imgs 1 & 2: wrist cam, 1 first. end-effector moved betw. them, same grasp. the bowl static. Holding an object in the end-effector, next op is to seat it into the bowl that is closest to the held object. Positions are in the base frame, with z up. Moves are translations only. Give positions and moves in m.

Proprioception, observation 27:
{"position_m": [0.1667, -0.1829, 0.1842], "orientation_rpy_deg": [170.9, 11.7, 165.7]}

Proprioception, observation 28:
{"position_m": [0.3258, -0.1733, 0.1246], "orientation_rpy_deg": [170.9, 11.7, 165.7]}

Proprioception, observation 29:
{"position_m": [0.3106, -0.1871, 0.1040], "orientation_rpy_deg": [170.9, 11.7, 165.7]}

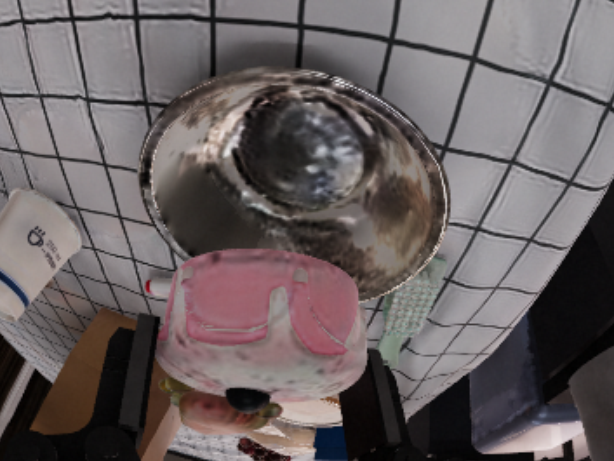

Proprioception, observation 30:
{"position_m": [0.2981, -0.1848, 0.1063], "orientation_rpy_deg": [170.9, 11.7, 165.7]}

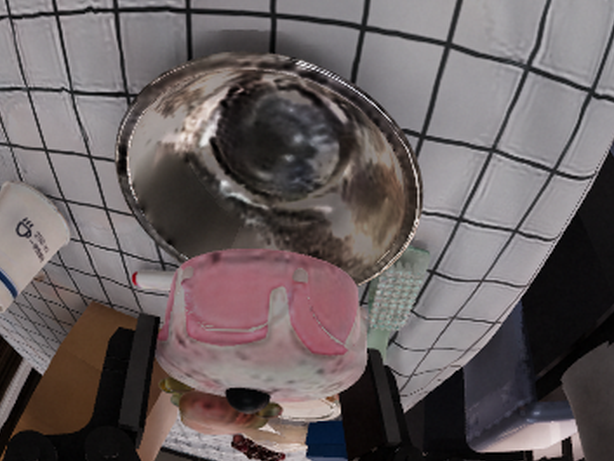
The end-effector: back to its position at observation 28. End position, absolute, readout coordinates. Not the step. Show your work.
Now at [0.2981, -0.1848, 0.1063]
Move by [0.0277, 0.0115, 0.0183]
x: 0.2981 + 0.0277 = 0.3258
y: -0.1848 + 0.0115 = -0.1733
z: 0.1063 + 0.0183 = 0.1246
So: [0.3258, -0.1733, 0.1246]
